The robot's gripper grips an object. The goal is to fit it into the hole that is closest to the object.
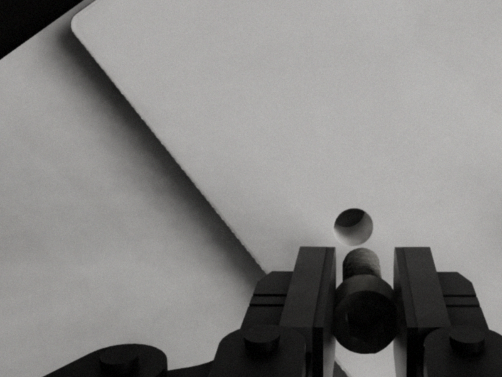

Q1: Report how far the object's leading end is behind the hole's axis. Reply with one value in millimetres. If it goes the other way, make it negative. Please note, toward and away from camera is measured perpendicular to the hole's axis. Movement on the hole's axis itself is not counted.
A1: 4.4
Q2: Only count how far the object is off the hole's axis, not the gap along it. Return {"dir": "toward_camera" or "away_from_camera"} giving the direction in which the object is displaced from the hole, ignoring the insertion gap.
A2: {"dir": "away_from_camera"}
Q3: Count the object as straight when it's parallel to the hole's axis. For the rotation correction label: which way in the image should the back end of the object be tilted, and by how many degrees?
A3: Right, 5°
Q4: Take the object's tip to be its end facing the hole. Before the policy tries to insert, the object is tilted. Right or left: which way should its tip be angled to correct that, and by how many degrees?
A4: Left, 5 degrees
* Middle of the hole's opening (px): x=353, y=227
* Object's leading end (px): x=361, y=265
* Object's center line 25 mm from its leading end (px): x=364, y=315
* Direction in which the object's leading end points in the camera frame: [-0.04, -0.18, 0.98]
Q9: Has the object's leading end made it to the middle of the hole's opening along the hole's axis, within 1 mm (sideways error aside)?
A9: No
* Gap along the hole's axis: 12.4 mm
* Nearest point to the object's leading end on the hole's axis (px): x=359, y=245
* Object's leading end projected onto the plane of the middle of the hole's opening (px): x=354, y=246
